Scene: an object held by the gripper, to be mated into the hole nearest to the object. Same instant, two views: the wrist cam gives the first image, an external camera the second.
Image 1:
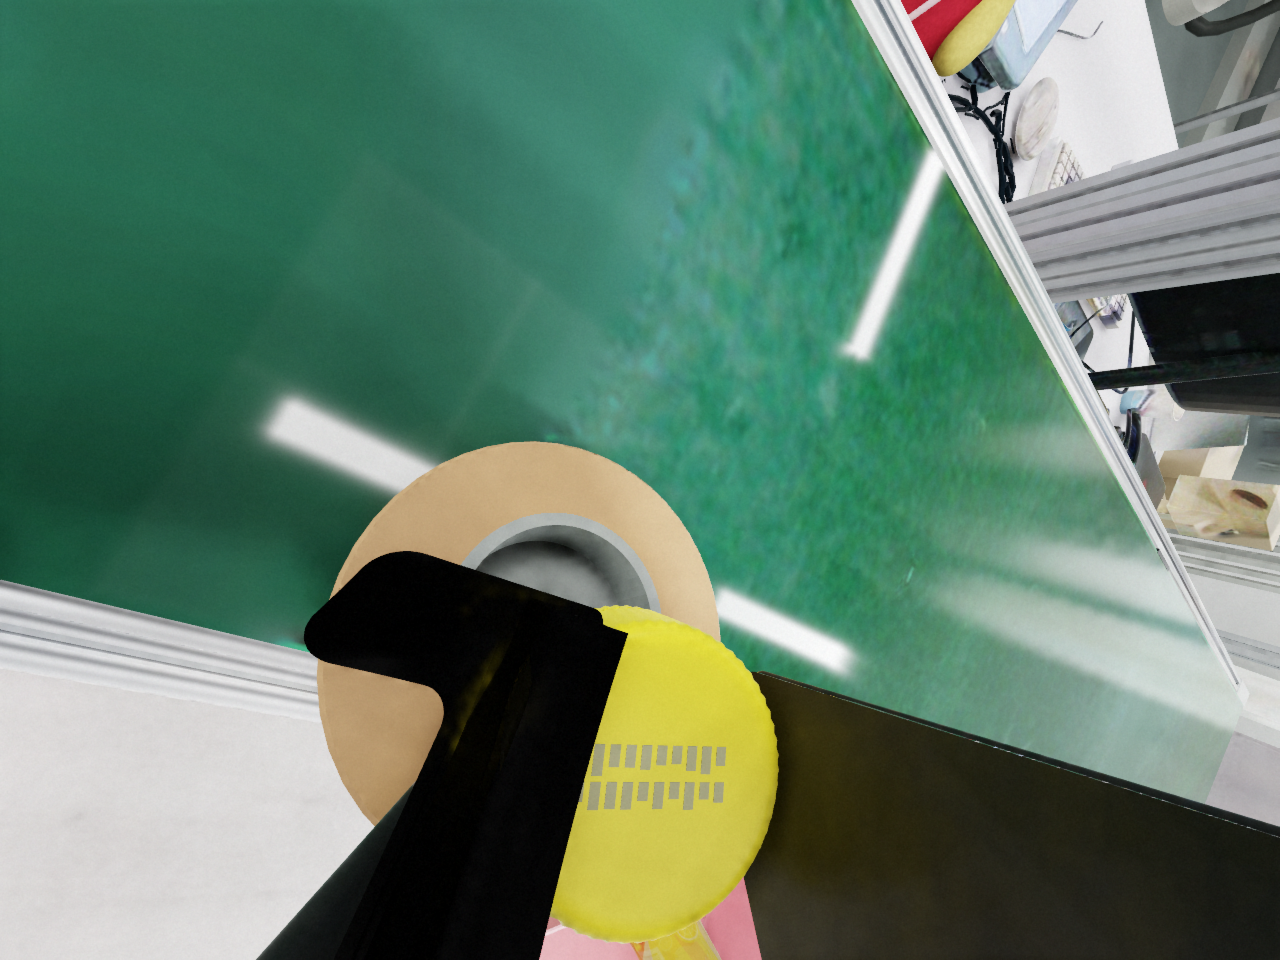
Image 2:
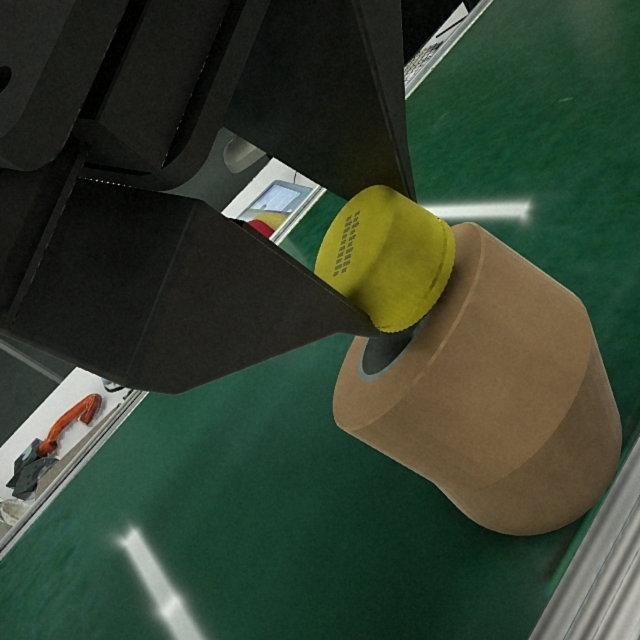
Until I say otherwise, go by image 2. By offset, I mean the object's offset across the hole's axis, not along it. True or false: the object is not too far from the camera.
True
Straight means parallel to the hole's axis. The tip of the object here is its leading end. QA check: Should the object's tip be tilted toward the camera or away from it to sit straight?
The tip should be tilted 18° toward the camera.
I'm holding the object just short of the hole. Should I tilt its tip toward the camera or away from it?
Toward the camera.
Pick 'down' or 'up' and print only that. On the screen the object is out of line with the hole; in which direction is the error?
up
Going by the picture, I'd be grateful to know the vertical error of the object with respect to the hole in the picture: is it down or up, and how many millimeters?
Up, 12 mm
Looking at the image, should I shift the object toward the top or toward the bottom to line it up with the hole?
Shift it toward the bottom of the image.
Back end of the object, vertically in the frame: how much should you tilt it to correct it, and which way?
6°, up
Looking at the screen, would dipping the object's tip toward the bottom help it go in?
Yes
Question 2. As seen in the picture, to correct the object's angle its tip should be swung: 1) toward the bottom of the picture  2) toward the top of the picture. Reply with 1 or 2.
1
